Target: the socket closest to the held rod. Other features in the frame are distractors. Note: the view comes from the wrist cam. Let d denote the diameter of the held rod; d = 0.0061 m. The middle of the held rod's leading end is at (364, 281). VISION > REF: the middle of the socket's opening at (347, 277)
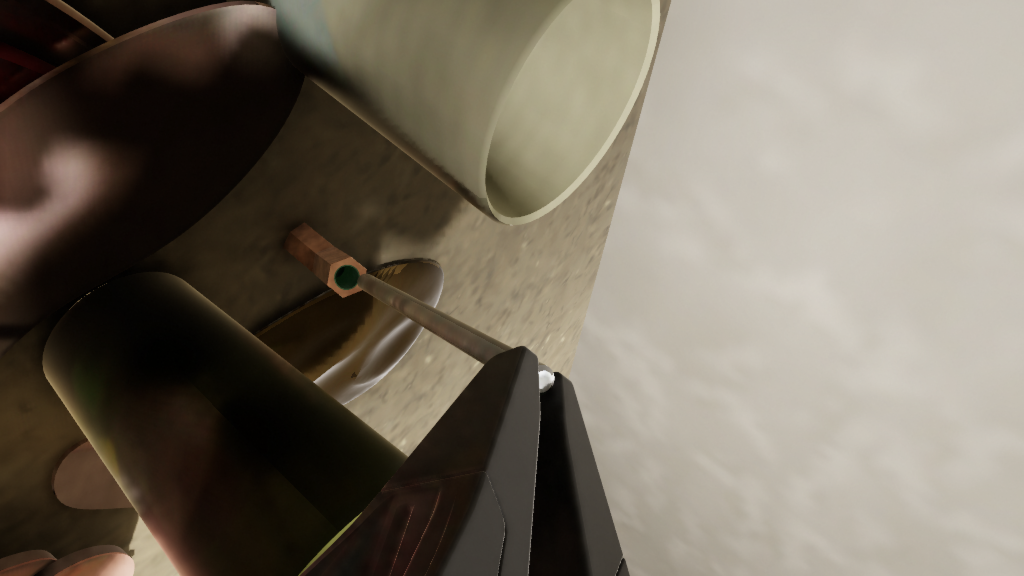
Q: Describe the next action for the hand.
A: Move the held rod 0.4 cm left. Then push it straight in.
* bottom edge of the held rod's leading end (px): (365, 289)
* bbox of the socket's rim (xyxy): [335, 265, 358, 288]
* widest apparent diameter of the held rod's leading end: 17 px
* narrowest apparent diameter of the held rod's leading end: 16 px
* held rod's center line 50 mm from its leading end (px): (405, 304)
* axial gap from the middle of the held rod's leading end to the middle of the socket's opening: 1.3 cm
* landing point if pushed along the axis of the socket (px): (356, 275)
